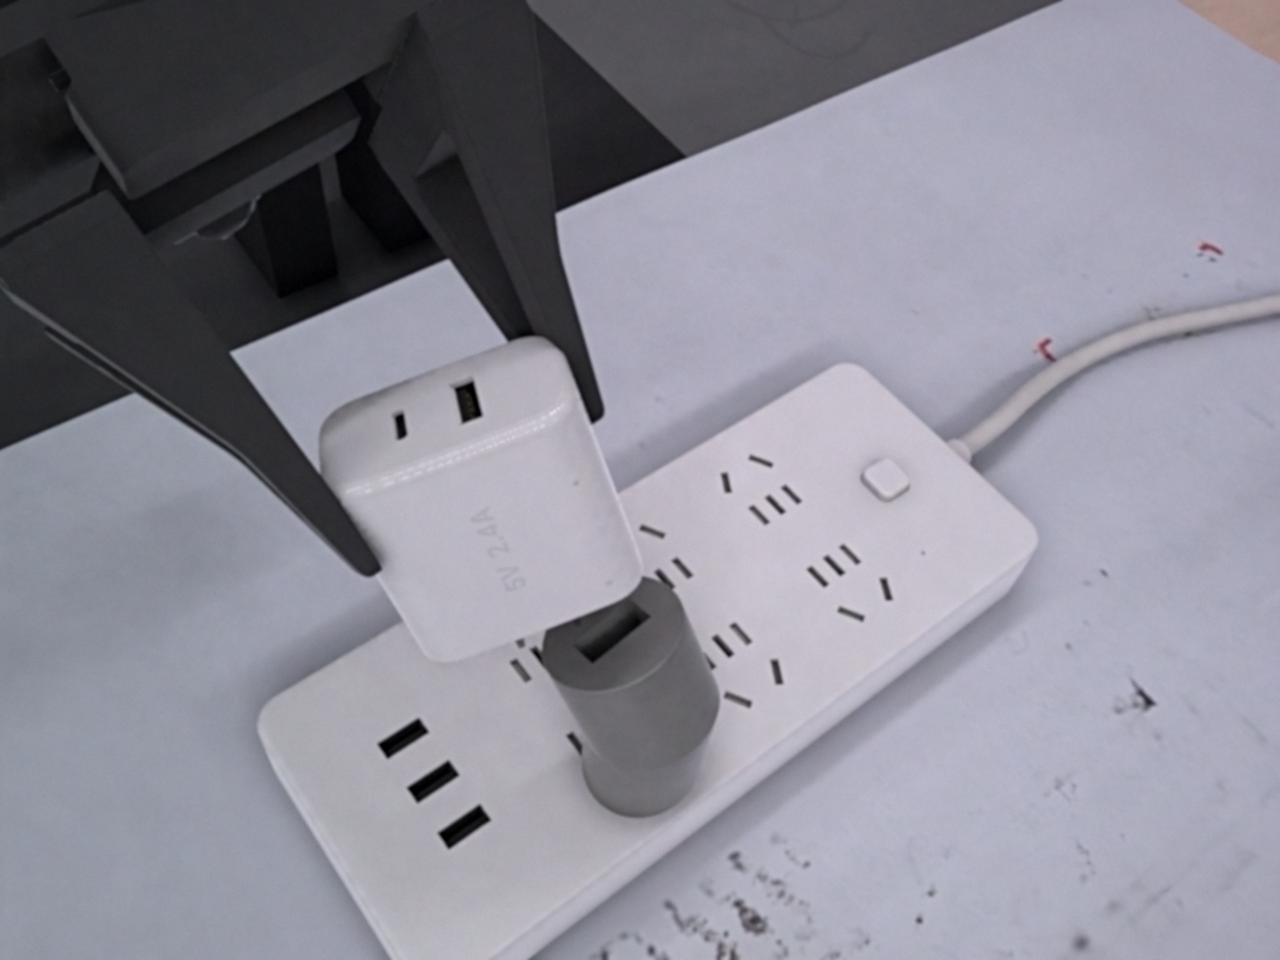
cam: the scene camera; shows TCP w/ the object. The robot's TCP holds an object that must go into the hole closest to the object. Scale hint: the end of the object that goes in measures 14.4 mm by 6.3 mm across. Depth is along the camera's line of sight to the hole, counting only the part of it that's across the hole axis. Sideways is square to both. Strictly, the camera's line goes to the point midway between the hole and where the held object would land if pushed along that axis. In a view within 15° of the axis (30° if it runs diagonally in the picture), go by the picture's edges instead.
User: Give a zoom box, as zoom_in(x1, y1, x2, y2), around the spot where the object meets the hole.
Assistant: zoom_in(410, 480, 720, 790)
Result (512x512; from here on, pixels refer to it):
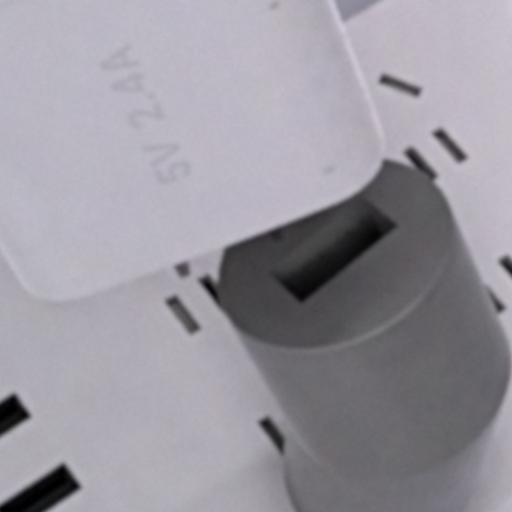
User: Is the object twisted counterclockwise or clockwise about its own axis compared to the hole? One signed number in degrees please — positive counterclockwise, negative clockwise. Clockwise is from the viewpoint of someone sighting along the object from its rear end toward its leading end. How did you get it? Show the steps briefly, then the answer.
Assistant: Across its leading end, its midline runs from [180, 270] to [282, 232]
Matched to the hole, that would run from [188, 284] to [274, 218]
So it's rolled about 23° clockwise
Answer: -23
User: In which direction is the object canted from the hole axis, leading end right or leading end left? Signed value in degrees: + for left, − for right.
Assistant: 2
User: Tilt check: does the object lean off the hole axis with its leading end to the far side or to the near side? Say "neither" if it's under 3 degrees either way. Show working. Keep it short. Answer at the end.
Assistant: Leading end at [231, 251]
30 mm back along its center line: [158, 101]
If it were straight, that would be at [144, 95]
The difference has a component of 11.4 px to the near side
At about 5.07 px/mm, that's 11.4 / 5.07 = 2.2 mm
Its rear end leans asin(2.2 / 30) = 4° that way, so its leading end points to the far side
Answer: Far side
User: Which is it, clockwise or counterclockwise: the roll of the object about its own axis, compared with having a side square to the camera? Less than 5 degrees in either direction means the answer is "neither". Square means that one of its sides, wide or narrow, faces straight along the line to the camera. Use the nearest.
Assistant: Clockwise
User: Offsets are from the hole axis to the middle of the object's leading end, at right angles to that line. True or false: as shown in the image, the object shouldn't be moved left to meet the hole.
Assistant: True
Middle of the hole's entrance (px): [332, 248]
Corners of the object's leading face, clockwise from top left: [177, 256], [278, 218], [287, 246], [183, 285]
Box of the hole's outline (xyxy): [266, 195, 399, 304]
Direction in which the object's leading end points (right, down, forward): [0.25, 0.69, 0.68]
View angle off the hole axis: 45 degrees
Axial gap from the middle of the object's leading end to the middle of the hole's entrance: 4.6 mm
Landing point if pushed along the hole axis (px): [244, 273]
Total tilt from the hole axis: 5 degrees
